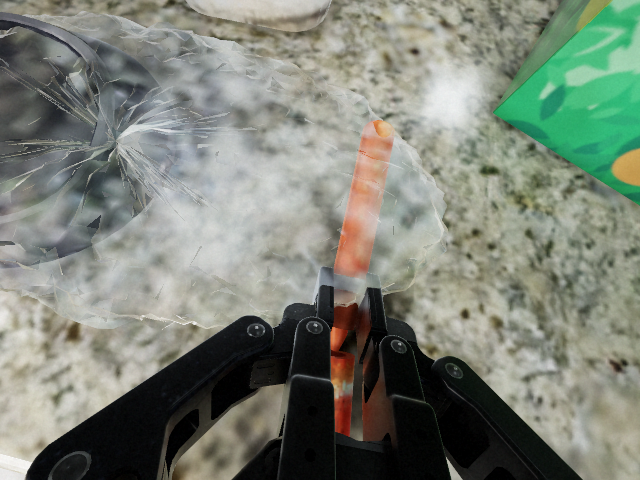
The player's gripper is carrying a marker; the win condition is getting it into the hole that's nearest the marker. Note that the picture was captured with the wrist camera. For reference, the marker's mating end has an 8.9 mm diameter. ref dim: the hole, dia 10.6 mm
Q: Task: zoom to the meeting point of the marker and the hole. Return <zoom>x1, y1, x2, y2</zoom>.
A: <zoom>280, 290, 380, 390</zoom>
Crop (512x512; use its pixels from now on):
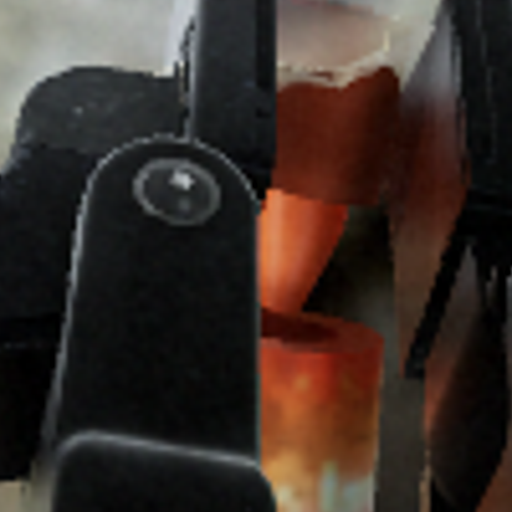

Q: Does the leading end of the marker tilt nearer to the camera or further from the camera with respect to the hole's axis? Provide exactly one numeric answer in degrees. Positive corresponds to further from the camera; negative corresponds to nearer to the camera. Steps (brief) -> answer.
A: If it were straight, the marker would be seen about 80° from end-on
It's seen about 76° from end-on
Its tail end leans 80 - 76 = 4° nearer to the camera, so its leading end points further from the camera
Answer: 4

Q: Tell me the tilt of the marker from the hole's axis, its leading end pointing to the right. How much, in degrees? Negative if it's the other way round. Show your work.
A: Leading end at (278, 306)
10 mm back along its center line: (300, 199)
If it were straight, that would be at (286, 196)
The difference has a component of 14.3 px to the right
At about 10.54 px/mm, that's 14.3 / 10.54 = 1.4 mm
Its tail end leans asin(1.4 / 10) = 8° that way, so its leading end points to the left
Answer: -8
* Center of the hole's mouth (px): (282, 328)
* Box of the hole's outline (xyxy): [225, 316, 339, 342]
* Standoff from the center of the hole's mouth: 1.6 mm
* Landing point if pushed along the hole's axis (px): (277, 324)
